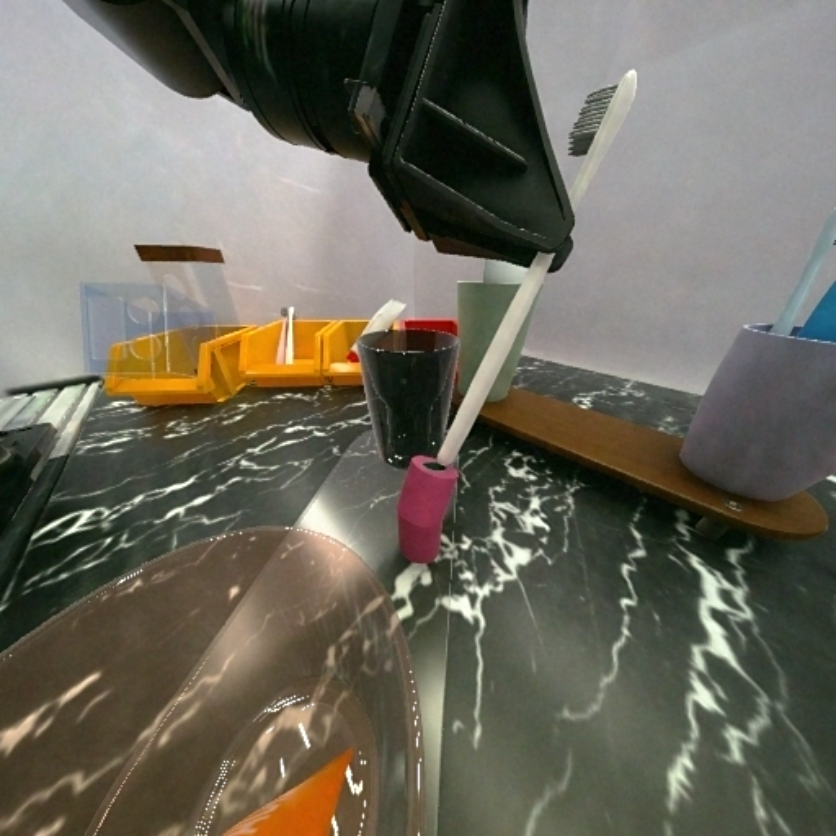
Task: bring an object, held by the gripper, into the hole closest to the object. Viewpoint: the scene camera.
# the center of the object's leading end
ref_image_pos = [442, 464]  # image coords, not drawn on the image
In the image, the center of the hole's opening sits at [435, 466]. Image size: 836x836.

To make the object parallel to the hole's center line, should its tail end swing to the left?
Yes

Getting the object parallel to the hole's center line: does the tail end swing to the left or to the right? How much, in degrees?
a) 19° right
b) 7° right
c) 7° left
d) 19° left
c

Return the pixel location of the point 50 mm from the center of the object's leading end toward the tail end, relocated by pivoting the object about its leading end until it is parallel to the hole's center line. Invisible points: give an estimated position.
[470, 382]

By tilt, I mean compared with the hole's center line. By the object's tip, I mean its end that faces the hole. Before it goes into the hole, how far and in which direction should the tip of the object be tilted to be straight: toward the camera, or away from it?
5° toward the camera

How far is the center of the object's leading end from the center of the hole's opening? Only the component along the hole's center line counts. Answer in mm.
2 mm

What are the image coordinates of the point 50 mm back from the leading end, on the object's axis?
[480, 386]

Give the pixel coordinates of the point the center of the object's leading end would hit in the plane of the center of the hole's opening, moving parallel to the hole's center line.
[441, 468]
